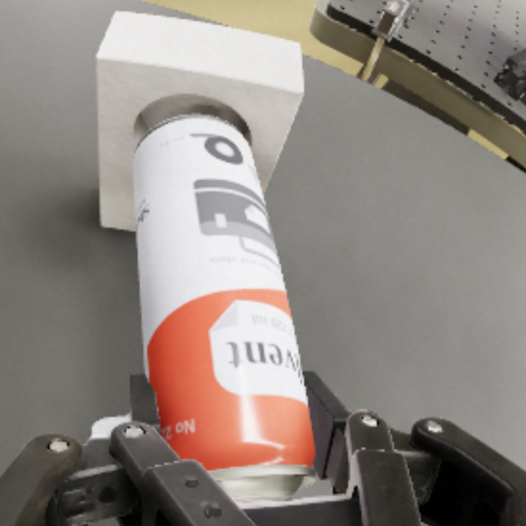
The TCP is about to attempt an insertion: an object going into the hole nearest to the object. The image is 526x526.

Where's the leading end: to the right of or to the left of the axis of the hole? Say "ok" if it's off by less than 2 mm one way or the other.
ok
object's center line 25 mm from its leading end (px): (198,198)
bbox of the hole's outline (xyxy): [133, 93, 252, 178]
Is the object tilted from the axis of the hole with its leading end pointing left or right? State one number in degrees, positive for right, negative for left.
-12
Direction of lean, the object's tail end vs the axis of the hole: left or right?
right
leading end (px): (191,158)
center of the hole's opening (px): (192,139)
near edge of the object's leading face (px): (197,113)
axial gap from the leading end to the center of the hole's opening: 9.3 mm
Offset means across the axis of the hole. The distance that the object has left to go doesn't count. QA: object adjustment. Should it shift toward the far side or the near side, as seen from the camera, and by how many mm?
Near side, 2.6 mm
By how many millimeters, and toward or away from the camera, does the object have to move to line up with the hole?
2.6 mm toward the camera.
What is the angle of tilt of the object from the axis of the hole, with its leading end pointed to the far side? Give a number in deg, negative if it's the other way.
4
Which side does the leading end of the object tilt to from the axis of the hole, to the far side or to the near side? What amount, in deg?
4 deg to the far side
